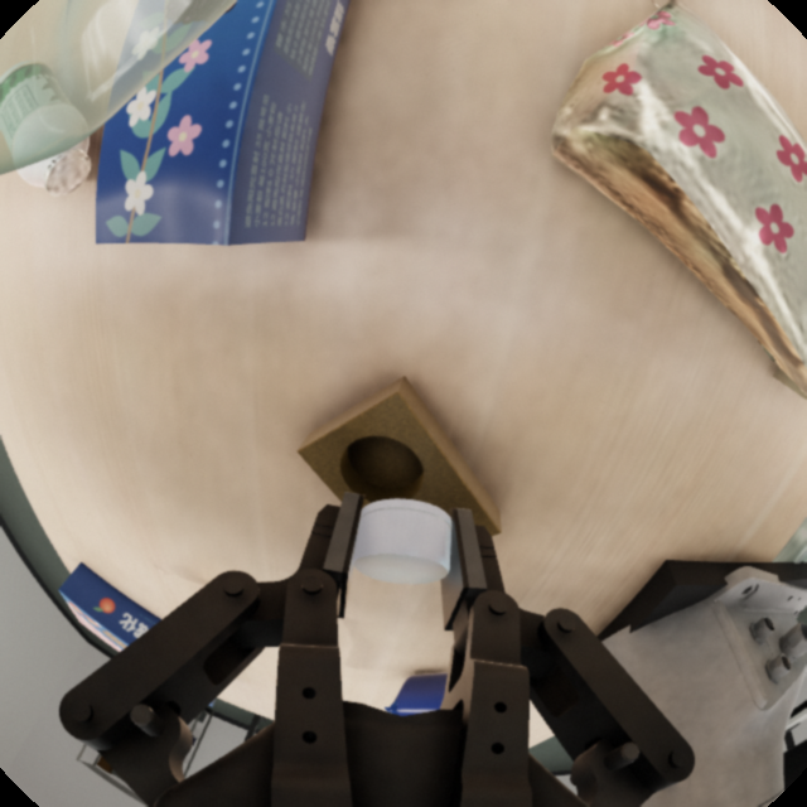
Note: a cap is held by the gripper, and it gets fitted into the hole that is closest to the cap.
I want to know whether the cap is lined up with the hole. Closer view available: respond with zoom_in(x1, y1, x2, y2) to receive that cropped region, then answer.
zoom_in(280, 320, 550, 590)
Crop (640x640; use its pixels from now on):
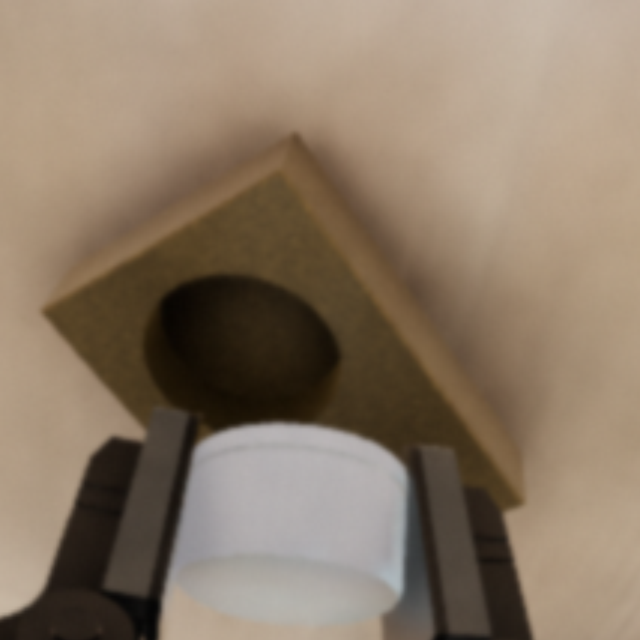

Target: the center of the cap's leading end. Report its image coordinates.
[297, 476]

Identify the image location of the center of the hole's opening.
[240, 360]

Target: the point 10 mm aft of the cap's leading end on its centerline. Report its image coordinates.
[291, 541]

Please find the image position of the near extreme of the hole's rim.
[259, 278]

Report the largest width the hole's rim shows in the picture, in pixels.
202 px

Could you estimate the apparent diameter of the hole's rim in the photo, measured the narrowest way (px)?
157 px

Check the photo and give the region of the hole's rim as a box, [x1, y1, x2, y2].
[143, 274, 340, 436]

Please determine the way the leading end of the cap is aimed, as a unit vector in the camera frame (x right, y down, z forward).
[0.09, -0.72, 0.69]

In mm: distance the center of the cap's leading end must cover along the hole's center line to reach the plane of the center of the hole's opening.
23.2 mm

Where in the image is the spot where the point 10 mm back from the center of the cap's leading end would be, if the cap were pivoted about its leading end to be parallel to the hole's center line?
[287, 527]

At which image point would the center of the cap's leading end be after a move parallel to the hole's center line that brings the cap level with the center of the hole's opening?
[318, 376]

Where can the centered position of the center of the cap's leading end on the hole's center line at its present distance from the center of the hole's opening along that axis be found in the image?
[208, 457]

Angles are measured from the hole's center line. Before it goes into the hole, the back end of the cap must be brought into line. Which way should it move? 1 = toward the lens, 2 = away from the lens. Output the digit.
1

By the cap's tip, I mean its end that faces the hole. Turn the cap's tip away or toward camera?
away

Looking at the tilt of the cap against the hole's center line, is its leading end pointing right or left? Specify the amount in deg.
Left, 7°

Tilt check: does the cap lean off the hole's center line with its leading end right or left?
Left

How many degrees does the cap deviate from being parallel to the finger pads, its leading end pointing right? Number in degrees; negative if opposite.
0

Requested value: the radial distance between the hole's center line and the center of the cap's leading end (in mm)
12.8 mm
